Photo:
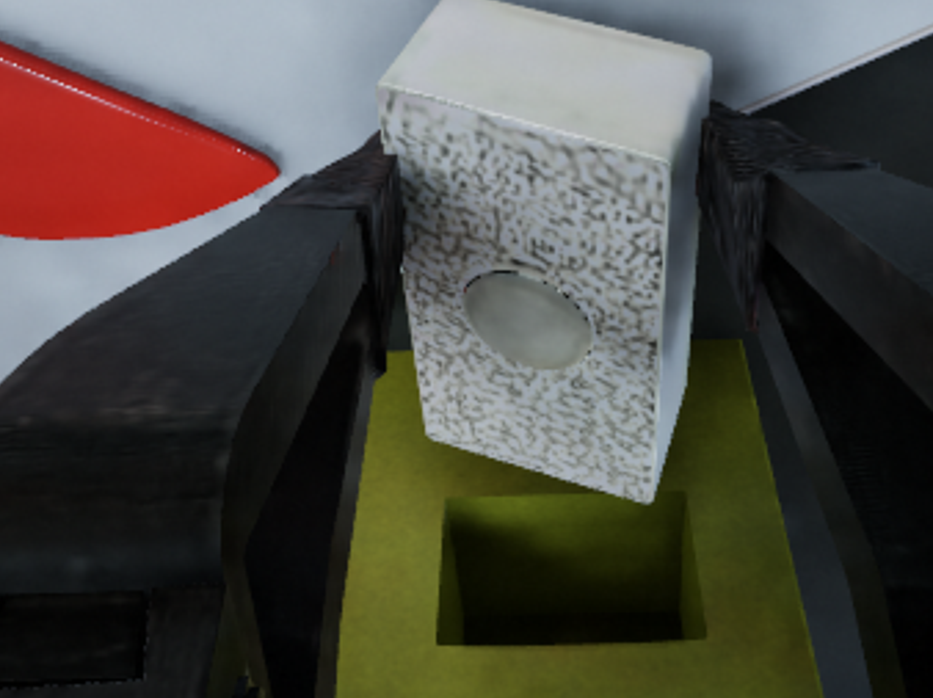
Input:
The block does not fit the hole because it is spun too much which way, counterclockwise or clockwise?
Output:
clockwise
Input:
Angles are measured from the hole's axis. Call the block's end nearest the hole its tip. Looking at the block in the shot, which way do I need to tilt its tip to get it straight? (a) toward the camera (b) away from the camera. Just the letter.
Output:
a
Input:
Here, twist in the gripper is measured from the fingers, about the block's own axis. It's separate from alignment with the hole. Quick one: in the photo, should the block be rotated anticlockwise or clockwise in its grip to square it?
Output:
It should be rotated anticlockwise in its grip.
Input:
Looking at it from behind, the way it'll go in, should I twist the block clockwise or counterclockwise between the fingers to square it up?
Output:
counterclockwise
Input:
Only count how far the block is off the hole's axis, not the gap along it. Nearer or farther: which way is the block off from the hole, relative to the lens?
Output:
Farther
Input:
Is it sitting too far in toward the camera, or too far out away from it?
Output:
Too far out away from it
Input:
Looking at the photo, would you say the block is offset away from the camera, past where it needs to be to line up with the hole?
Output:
Yes
